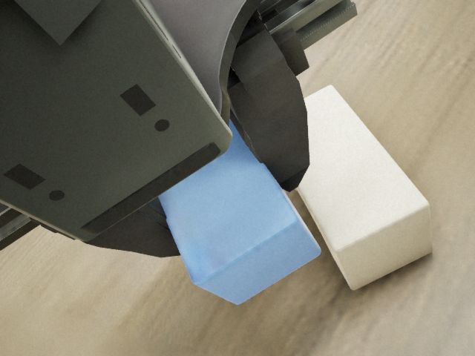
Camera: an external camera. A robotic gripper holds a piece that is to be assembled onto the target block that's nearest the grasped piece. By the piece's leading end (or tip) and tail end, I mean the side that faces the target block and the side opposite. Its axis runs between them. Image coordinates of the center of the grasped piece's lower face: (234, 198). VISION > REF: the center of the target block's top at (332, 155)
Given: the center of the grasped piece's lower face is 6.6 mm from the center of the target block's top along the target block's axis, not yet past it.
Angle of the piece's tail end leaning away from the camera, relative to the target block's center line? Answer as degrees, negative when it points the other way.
-10
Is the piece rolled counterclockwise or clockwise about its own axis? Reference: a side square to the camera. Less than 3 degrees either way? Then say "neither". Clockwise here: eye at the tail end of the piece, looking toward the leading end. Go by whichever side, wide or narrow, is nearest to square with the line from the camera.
clockwise
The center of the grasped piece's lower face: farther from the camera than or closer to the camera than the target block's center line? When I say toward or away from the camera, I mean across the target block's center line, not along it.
closer
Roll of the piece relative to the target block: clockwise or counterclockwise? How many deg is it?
4 degrees counterclockwise
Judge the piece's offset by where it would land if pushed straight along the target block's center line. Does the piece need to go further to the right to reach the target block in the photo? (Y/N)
Y
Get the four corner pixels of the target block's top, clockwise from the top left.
(259, 120), (331, 82), (431, 203), (333, 252)
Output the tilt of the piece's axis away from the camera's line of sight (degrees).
31
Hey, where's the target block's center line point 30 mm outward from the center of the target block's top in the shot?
(310, 89)
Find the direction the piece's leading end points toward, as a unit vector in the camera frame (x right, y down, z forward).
[0.36, 0.41, 0.84]
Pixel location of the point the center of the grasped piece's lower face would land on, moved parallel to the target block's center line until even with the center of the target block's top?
(242, 209)
